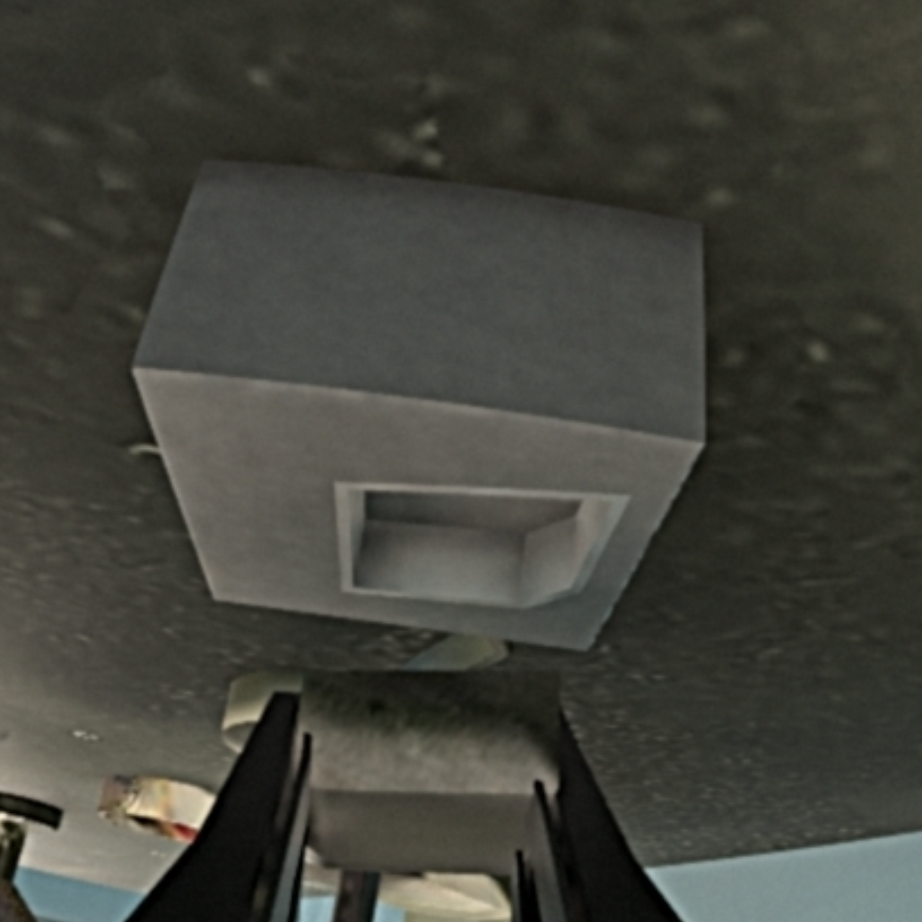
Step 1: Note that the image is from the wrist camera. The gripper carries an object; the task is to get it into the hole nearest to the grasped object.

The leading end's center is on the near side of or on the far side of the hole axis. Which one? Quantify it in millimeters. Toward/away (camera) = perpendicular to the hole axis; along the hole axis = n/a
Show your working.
Leading end at (423, 708), hole at (467, 549)
Gap along the axis ≈ 25.9 mm
Pushed straight in, it lands at (445, 546)
Its miss has a component of 0.3 px to the near side
Scale that way ≈ 2.83 px/mm
Offset = 0.3 / 2.83 = 0.1 mm
Answer: 0.1 mm to the near side
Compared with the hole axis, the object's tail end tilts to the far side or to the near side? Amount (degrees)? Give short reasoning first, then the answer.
Leading end at (423, 708)
20 mm back along its center line: (414, 846)
If it were straight, that would be at (404, 846)
The difference has a component of 0.5 px to the near side
At about 1.11 px/mm, that's 0.5 / 1.11 = 0.5 mm
Its tail end leans asin(0.5 / 20) = 1° that way, so its leading end points to the far side
Answer: 1 deg to the near side
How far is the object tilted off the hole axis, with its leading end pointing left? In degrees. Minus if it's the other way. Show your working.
Leading end at (423, 708)
20 mm back along its center line: (414, 846)
If it were straight, that would be at (404, 846)
The difference has a component of 10.3 px right
At about 7.26 px/mm, that's 10.3 / 7.26 = 1.4 mm
Its tail end leans asin(1.4 / 20) = 4° that way, so its leading end points left
Answer: +4
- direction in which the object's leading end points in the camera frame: [0.06, -0.93, 0.36]
